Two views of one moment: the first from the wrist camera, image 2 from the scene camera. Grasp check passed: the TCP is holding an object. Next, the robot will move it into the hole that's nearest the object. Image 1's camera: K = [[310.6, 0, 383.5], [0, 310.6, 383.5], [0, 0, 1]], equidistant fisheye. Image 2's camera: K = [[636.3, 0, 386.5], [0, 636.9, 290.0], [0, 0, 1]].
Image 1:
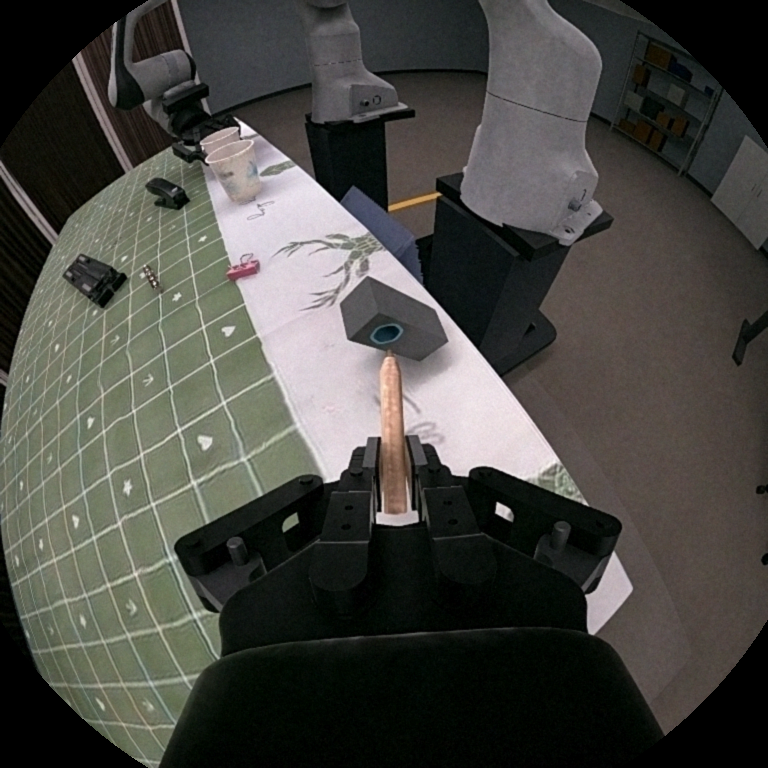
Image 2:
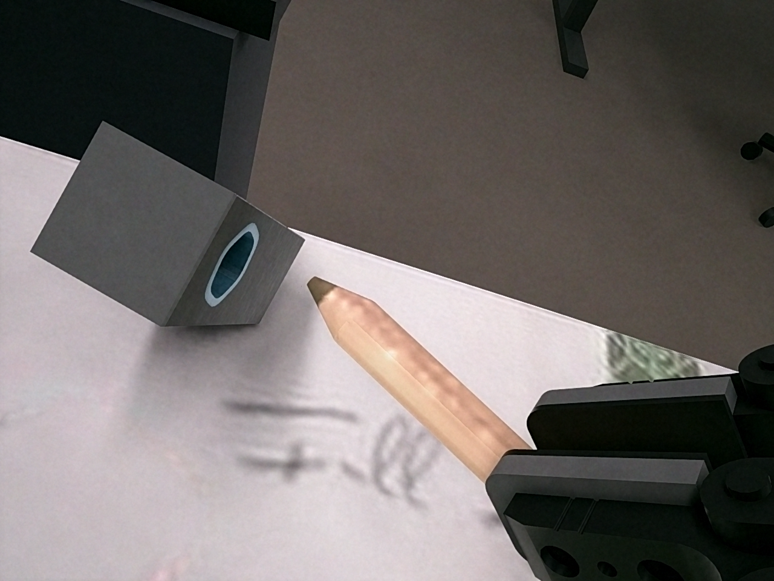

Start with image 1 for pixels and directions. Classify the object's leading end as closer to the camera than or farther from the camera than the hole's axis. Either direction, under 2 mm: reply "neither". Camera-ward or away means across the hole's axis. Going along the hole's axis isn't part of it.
Closer
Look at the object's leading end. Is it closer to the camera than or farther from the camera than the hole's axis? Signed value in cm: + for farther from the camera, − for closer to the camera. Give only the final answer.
-1.14
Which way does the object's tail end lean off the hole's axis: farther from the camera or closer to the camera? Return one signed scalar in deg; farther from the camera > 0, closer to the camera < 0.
6
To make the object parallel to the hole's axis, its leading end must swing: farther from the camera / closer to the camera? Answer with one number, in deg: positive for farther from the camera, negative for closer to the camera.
6
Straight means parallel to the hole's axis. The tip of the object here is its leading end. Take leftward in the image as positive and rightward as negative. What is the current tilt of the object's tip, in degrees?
-13°
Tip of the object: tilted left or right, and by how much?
Right by 13°
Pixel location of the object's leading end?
(389, 350)
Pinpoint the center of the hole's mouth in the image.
(386, 334)
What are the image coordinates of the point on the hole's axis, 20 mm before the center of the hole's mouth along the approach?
(394, 360)
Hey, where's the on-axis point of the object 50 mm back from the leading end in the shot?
(393, 437)
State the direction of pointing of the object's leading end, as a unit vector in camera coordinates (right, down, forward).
[-0.03, -0.95, 0.32]
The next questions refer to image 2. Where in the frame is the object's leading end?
(311, 280)
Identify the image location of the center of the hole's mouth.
(233, 265)
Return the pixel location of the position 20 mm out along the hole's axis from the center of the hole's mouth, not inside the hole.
(308, 307)
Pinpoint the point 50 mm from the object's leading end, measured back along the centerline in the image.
(489, 448)
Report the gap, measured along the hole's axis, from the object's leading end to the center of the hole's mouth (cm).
1.94 cm
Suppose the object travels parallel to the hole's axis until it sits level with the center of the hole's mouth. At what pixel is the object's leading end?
(232, 237)
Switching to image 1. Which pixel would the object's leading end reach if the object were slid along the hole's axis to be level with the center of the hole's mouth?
(381, 324)
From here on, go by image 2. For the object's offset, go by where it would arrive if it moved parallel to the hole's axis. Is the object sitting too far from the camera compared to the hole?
No
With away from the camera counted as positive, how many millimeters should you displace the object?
10.2 mm
